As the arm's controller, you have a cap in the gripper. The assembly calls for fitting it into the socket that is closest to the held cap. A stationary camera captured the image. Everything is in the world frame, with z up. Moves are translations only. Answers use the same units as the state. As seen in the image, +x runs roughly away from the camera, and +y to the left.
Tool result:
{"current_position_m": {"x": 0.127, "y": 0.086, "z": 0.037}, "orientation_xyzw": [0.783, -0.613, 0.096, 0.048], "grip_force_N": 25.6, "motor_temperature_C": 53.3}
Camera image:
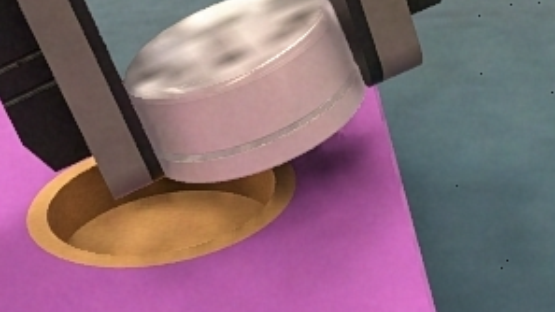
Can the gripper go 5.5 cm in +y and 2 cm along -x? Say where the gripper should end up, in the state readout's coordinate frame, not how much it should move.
{"x": 0.107, "y": 0.141, "z": 0.037}
